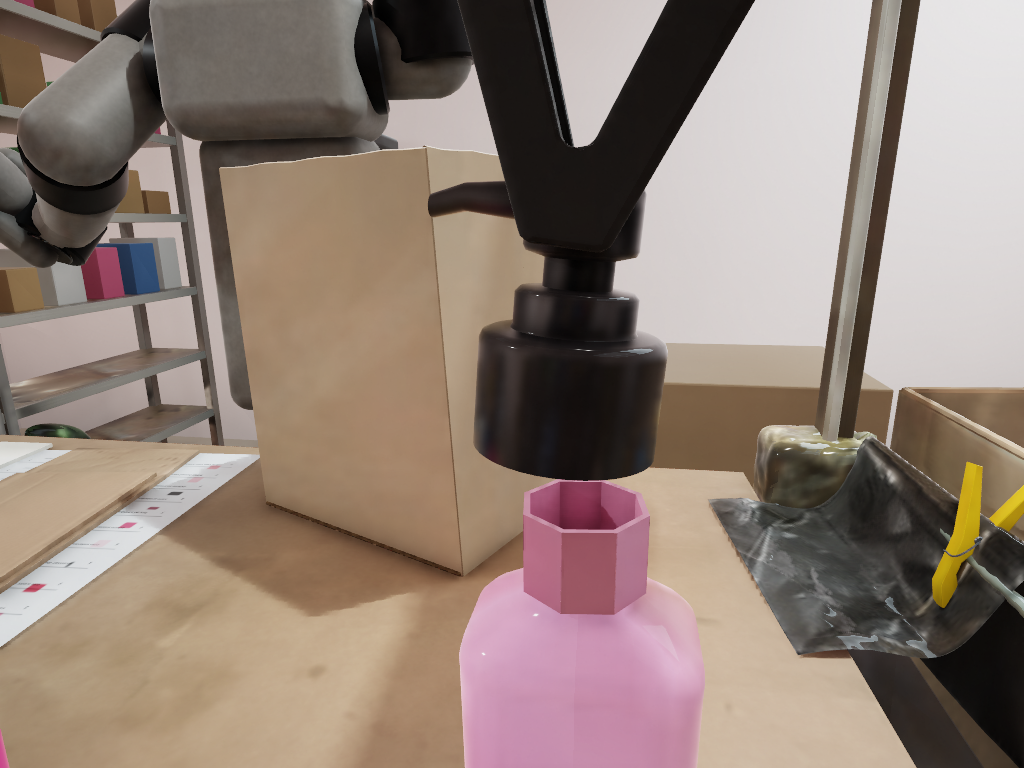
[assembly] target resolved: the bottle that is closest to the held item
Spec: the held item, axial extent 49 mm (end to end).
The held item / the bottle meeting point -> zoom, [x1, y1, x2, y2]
[340, 90, 920, 670]
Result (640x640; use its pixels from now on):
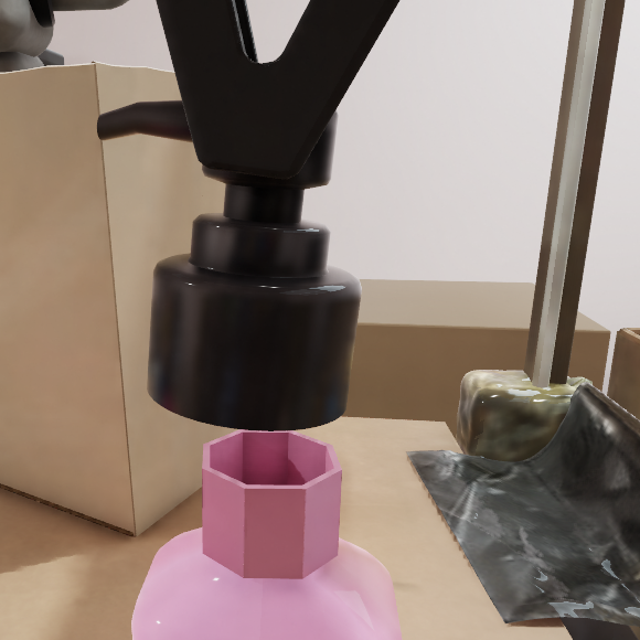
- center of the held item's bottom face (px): (245, 391)
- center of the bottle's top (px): (269, 456)
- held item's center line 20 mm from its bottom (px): (256, 281)
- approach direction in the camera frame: [0.01, 0.97, 0.25]
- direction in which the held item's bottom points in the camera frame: [-0.07, 0.97, 0.24]
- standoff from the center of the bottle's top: 0.020 m
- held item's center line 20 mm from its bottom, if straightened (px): (247, 280)
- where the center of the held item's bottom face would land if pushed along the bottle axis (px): (244, 492)
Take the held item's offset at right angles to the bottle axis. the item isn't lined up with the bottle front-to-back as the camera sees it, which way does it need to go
back, away from the camera
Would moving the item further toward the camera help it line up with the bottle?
No
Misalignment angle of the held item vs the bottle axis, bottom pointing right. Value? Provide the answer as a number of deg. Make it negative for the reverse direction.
-4
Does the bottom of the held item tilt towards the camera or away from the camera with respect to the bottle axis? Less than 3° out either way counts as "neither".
neither
